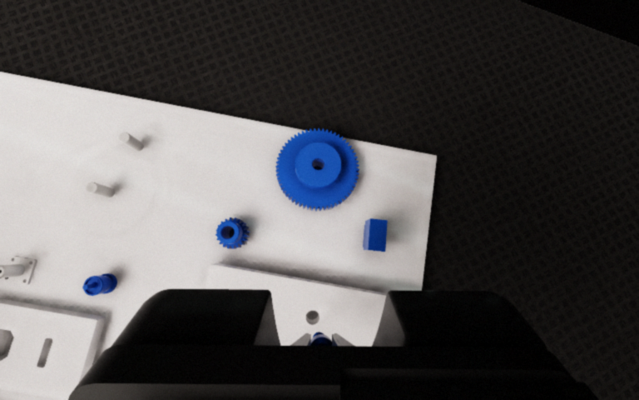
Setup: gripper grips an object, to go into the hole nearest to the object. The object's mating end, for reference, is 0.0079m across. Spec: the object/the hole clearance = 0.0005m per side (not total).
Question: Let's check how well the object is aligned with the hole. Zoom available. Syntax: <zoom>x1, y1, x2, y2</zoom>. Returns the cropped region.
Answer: <zoom>270, 290, 370, 390</zoom>
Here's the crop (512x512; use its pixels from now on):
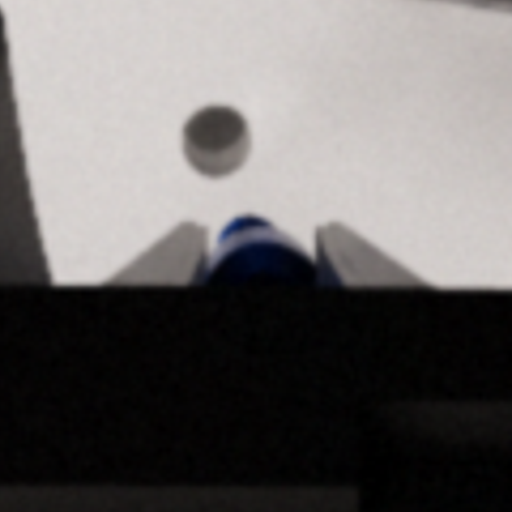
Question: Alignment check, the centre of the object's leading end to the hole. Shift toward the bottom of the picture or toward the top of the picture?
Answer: Up
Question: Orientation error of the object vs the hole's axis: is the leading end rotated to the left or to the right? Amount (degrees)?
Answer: 0.2 degrees right
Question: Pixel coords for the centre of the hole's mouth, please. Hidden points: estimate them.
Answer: (217, 141)
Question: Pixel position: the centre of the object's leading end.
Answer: (249, 252)
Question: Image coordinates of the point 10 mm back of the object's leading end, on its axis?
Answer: (253, 271)
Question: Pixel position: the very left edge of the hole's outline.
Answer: (182, 141)
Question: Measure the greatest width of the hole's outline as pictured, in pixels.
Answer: 73
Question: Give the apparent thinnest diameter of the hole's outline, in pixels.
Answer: 67
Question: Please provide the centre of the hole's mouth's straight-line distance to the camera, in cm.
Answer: 21.2 cm
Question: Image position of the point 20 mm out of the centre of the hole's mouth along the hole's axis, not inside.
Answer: (222, 179)
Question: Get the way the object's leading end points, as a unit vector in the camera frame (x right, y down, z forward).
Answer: [-0.05, 0.26, 0.97]
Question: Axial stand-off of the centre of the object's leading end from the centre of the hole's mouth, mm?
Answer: Unclear when looking along the axis: probably 21 to 43 mm. A side view would settle it.
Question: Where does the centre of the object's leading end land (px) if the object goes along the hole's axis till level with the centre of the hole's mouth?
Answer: (238, 189)
